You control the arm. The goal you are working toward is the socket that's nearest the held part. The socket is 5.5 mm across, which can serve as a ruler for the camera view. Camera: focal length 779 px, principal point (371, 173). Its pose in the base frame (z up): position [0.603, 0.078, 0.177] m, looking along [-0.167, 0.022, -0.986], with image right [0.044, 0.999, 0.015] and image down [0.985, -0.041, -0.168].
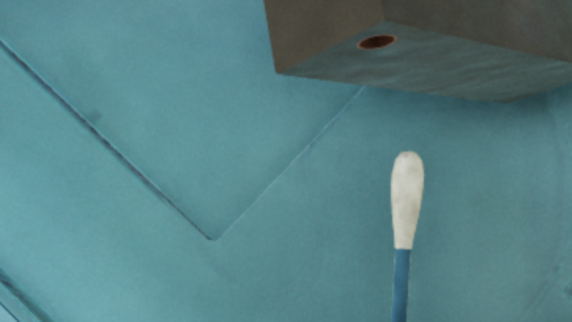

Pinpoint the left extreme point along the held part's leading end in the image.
(395, 150)
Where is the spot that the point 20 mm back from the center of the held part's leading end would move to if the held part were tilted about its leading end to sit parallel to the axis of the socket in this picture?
(434, 285)
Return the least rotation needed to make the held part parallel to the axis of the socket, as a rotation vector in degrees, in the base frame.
[0, 0, 14]
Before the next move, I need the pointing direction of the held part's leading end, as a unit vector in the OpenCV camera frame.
[0.07, -0.98, 0.17]
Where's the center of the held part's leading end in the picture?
(409, 151)
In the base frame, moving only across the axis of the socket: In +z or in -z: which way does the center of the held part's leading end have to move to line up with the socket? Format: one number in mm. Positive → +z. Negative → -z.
-2.1
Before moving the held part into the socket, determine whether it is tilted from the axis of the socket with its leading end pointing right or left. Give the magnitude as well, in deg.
Right, 14°
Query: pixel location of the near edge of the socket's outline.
(375, 36)
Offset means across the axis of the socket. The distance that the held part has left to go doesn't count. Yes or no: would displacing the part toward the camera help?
No
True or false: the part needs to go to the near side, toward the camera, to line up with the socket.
False
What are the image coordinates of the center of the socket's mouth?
(376, 42)
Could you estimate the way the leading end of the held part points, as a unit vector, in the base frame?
[-0.99, 0.11, -0.01]
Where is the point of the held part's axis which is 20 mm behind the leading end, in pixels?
(400, 287)
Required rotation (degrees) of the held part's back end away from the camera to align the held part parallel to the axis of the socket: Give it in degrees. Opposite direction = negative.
2
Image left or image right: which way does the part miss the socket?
Image right
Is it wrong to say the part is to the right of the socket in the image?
No
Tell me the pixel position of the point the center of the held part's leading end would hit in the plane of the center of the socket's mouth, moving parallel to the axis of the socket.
(387, 35)
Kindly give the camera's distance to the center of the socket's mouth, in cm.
12.2 cm
